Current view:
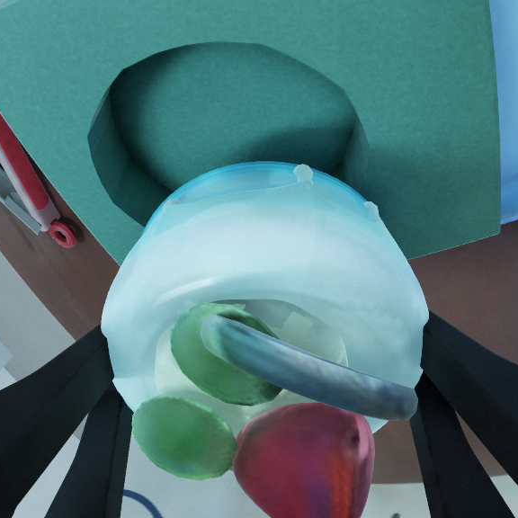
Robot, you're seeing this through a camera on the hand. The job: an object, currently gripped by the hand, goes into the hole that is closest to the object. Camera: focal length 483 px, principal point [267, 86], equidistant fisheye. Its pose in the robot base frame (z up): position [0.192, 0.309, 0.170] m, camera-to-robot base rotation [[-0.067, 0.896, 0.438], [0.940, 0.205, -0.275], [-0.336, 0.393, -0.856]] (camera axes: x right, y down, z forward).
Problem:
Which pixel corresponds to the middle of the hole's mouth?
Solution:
[226, 167]
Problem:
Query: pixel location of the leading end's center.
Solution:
[265, 283]
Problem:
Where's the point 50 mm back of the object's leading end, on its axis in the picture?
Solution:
[265, 437]
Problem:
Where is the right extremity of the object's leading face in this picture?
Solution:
[394, 285]
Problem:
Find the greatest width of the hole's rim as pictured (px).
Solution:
281 px
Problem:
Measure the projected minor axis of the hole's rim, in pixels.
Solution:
210 px
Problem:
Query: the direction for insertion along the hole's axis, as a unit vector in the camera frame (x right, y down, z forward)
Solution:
[0.01, -0.54, 0.84]
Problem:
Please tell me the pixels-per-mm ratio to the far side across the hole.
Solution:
3.0
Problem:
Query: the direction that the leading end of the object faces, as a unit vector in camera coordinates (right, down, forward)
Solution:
[0.00, -0.17, 0.99]
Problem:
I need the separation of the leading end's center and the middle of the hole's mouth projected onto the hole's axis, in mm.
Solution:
17.2 mm
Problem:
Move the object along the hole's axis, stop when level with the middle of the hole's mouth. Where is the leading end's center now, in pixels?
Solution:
[266, 232]
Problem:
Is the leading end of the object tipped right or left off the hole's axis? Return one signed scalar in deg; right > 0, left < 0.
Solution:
1
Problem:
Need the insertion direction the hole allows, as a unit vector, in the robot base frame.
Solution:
[-0.12, -0.33, -0.94]
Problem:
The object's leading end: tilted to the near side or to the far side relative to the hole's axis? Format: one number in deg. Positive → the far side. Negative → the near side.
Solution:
23
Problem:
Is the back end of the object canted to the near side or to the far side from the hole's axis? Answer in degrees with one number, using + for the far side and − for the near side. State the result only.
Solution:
-23
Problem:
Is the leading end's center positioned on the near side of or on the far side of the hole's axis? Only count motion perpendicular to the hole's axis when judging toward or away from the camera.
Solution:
far side
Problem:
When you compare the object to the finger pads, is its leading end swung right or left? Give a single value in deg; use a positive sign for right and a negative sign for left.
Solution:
1
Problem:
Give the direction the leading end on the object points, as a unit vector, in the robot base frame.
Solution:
[0.28, -0.31, -0.91]
